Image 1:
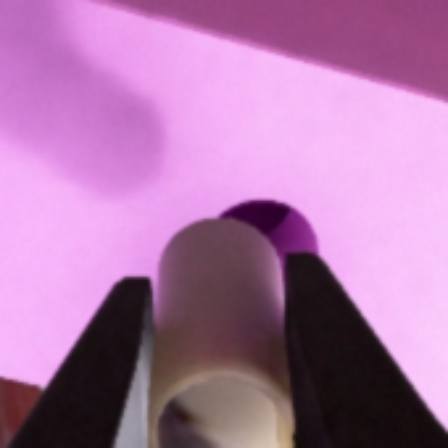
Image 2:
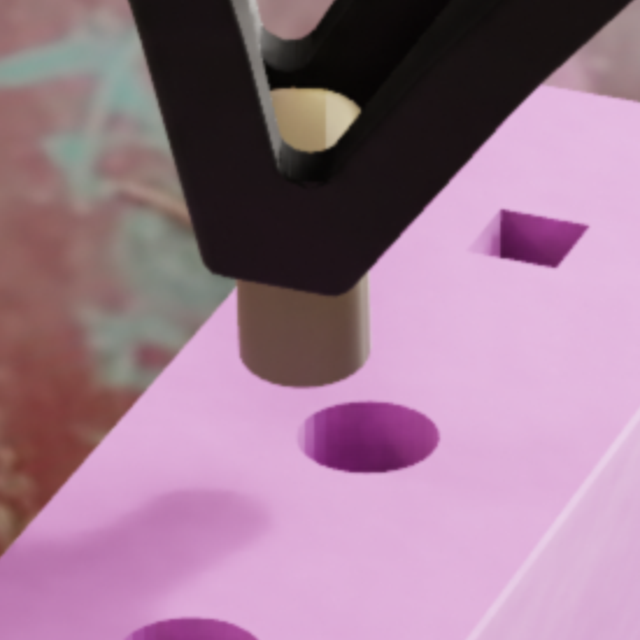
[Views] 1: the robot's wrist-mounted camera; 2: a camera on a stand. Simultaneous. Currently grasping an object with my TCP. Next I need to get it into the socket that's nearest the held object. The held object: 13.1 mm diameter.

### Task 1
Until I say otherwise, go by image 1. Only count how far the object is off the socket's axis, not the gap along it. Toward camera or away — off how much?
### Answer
7.1 mm toward the camera.
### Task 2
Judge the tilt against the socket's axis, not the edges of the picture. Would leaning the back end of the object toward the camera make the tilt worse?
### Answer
Yes
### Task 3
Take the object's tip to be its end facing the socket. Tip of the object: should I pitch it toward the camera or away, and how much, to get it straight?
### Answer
Toward, 2°
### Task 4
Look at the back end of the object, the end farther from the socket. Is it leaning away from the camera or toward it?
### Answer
Toward it
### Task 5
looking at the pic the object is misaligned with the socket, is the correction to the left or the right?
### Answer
to the right
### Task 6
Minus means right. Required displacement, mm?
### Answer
-4.8 mm
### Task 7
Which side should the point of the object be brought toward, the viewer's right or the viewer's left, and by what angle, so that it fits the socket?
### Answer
The viewer's left, 6°
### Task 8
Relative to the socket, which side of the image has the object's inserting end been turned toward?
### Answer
Right
